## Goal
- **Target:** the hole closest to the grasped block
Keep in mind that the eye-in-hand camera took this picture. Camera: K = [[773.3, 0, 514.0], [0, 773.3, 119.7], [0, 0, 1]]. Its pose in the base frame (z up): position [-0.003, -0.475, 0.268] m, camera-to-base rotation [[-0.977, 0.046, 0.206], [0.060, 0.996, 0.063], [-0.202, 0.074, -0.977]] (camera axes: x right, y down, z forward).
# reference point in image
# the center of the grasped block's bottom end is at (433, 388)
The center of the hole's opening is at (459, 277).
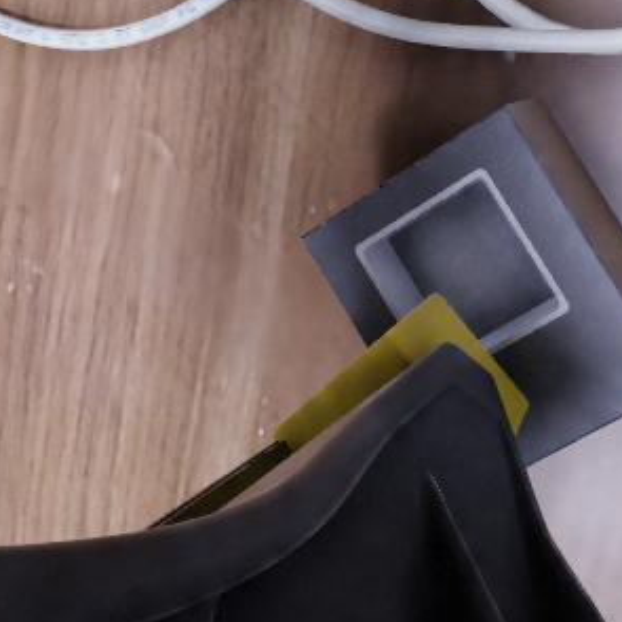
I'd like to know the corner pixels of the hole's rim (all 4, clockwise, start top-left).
(361, 250), (480, 175), (562, 306), (438, 377)
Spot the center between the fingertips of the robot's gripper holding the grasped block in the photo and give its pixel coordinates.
(390, 401)
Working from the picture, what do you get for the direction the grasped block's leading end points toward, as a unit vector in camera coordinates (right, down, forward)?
[0.21, -0.04, 0.98]
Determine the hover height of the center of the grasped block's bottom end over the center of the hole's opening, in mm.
5.0 mm
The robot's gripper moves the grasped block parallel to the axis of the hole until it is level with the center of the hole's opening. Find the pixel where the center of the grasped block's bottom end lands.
(441, 377)
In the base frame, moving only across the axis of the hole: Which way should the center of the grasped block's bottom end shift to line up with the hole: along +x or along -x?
-x
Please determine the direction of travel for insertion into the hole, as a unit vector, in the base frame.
[0.00, 0.00, -1.00]
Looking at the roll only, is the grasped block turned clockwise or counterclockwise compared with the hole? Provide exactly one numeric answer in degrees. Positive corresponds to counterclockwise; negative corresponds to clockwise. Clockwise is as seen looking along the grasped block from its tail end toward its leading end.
9.2
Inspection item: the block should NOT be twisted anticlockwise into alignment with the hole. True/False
True
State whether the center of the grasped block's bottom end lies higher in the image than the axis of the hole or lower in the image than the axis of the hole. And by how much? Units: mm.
Lower, 18.5 mm
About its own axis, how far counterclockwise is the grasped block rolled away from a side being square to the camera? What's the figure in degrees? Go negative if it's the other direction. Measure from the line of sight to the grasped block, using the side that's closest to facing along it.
-10.1
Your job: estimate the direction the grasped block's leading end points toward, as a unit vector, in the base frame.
[0.00, 0.03, -1.00]
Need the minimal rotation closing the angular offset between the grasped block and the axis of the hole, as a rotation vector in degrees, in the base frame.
[-2, 0, 0]
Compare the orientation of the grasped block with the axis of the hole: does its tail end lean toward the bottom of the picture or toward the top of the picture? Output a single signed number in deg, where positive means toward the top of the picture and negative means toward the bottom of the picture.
1.8
